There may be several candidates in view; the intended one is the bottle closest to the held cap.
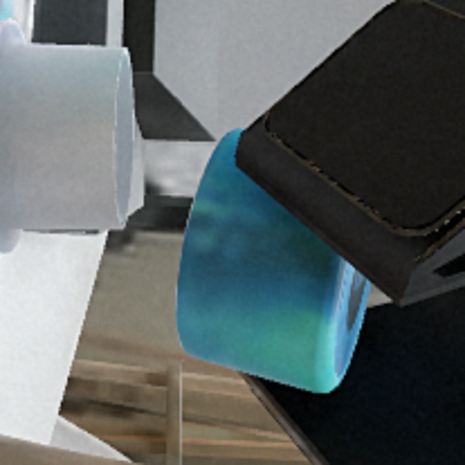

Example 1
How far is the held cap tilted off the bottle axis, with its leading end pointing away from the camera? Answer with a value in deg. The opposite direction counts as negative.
13
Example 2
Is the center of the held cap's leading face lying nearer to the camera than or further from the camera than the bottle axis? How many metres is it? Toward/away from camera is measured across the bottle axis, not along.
Unclear from this view: somewhere between 0.0020 m further and 0.0130 m further. A closer look or another angle would help.
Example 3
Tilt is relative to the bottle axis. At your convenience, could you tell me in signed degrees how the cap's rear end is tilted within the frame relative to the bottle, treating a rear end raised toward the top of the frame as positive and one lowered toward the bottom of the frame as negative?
-9°
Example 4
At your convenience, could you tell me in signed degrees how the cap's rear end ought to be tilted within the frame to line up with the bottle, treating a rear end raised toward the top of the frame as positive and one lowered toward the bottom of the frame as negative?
+9°
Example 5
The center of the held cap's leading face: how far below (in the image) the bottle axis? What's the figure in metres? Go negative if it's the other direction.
0.0133
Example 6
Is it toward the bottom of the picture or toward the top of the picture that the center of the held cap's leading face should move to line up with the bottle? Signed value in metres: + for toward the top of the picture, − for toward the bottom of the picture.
0.0133
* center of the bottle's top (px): (124, 138)
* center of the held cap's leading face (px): (215, 241)
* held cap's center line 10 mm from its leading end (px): (297, 260)
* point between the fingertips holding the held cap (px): (299, 329)
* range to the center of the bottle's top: 12.6 cm
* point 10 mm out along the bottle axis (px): (204, 140)
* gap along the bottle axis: 0.0116 m
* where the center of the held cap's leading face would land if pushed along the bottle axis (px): (124, 235)
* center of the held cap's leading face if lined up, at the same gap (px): (217, 140)
